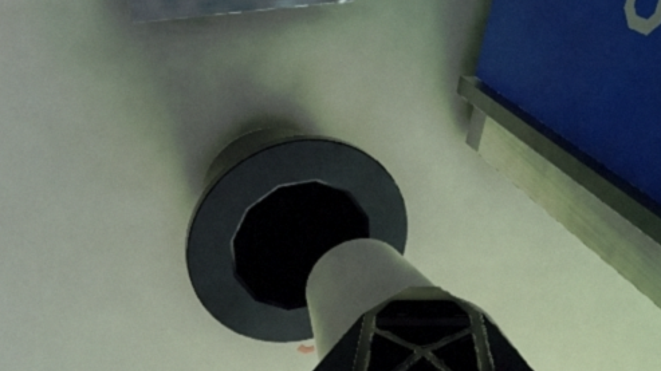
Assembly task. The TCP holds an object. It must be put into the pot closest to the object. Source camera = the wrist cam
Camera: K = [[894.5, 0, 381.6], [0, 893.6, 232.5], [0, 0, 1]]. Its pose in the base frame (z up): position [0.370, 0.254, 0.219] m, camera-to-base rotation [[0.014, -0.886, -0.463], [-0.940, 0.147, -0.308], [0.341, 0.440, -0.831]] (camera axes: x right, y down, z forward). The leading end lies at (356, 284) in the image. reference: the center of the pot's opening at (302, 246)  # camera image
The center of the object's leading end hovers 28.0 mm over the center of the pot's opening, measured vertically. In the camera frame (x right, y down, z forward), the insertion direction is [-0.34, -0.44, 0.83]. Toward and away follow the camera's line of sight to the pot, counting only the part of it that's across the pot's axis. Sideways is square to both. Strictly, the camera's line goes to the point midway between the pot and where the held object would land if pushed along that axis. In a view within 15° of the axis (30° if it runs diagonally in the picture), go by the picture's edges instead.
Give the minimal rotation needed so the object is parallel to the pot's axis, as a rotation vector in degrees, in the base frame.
[2, 0, 0]
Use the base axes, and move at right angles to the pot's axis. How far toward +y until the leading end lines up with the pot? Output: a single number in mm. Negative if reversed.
3.2
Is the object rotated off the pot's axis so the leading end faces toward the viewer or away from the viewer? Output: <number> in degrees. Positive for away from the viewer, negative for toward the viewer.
1.1
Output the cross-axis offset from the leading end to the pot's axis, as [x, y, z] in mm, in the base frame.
[-5.6, 3.2, 0.0]
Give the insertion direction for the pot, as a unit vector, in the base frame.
[0.00, 0.00, -1.00]
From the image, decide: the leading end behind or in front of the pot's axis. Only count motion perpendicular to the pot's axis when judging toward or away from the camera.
In front
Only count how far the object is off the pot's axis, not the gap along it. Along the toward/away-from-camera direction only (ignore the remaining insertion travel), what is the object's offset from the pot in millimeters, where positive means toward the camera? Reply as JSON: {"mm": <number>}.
{"mm": 3.6}
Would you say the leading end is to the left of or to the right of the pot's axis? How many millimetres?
5.4 mm right
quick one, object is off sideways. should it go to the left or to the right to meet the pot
to the left
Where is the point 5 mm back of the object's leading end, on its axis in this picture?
(364, 297)
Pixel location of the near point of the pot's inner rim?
(268, 194)
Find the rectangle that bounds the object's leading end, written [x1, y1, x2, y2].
[304, 237, 407, 330]
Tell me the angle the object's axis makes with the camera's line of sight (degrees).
34.5
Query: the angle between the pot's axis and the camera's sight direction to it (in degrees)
31.7
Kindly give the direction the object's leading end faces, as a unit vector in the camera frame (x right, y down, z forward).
[-0.30, -0.44, 0.84]
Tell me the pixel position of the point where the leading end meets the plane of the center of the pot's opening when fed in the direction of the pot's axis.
(315, 221)
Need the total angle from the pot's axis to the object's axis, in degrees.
2.2
